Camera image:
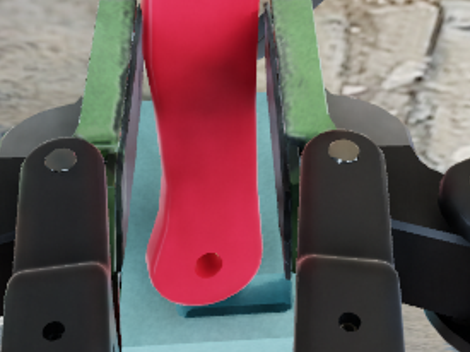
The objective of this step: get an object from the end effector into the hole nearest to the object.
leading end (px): (205, 294)
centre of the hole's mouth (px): (234, 295)
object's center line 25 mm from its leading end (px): (203, 216)
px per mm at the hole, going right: 4.3
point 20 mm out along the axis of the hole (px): (226, 254)
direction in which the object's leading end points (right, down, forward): [0.02, 0.87, 0.49]
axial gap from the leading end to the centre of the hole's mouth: 2.9 mm
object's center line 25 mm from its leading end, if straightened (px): (192, 240)
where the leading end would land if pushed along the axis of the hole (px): (206, 299)

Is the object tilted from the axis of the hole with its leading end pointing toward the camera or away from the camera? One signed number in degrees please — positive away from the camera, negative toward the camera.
-13

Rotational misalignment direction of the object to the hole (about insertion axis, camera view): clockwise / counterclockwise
counterclockwise

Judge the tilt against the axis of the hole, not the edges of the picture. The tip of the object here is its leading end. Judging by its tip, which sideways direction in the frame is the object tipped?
Left

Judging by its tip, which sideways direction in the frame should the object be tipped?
Right

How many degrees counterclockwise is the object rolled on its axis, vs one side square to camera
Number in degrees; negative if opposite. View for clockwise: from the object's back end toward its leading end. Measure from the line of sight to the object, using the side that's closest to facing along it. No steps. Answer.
12

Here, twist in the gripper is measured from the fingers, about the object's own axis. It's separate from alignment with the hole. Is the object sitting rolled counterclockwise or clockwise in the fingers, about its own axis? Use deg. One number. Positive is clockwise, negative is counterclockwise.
-13

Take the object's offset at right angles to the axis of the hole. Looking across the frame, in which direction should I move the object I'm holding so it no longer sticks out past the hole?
To the right.

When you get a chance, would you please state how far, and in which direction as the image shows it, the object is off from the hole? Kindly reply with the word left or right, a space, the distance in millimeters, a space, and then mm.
left 6.5 mm
